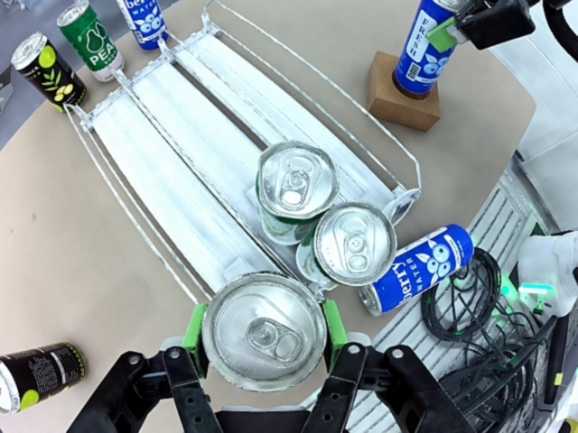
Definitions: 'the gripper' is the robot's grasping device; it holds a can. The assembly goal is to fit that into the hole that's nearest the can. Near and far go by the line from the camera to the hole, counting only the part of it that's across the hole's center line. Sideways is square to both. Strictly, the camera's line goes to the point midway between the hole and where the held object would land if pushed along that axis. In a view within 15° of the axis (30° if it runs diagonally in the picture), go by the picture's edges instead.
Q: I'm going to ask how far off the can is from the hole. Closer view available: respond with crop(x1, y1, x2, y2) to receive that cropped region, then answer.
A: crop(350, 0, 500, 150)
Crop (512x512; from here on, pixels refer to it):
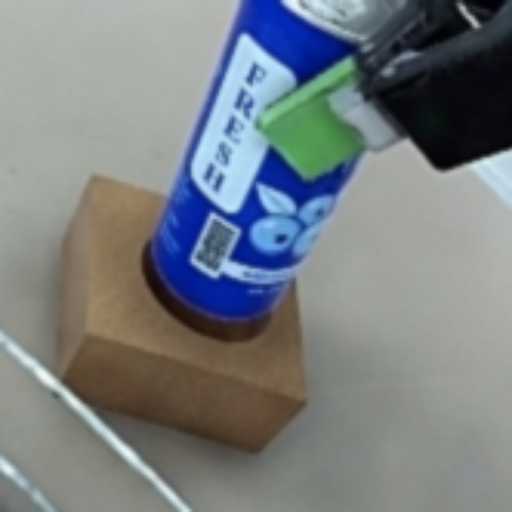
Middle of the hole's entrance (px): [208, 282]
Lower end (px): [213, 272]
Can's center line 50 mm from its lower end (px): [258, 180]
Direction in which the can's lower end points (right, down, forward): [0.04, 0.24, 0.97]
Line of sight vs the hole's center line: 48°
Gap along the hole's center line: 8.4 mm
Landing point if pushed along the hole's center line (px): [205, 286]
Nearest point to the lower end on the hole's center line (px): [217, 269]
